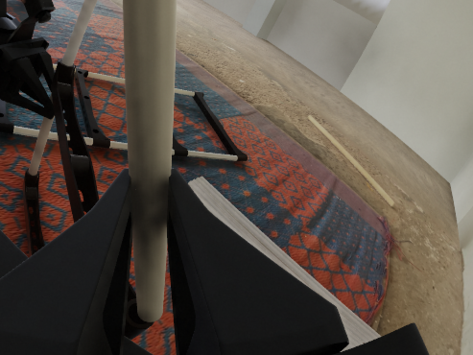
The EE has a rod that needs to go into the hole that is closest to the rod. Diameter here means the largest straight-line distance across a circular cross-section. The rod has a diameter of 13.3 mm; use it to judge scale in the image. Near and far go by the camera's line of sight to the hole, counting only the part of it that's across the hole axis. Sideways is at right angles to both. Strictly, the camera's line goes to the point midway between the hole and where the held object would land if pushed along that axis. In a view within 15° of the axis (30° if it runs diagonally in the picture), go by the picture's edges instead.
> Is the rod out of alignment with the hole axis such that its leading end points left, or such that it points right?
right
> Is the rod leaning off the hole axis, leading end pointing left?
no
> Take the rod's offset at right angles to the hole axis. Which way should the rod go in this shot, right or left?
It should go left.
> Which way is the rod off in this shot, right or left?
It's off to the right.
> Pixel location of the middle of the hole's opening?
[139, 313]
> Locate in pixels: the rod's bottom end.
[150, 311]
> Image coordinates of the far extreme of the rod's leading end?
[157, 303]
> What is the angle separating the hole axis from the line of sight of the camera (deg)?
32
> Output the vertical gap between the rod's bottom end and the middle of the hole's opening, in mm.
6.4
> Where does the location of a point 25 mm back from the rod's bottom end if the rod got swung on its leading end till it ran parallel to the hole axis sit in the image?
[171, 292]
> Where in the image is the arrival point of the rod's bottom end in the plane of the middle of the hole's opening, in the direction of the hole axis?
[145, 315]
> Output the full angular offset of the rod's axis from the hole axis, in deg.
24
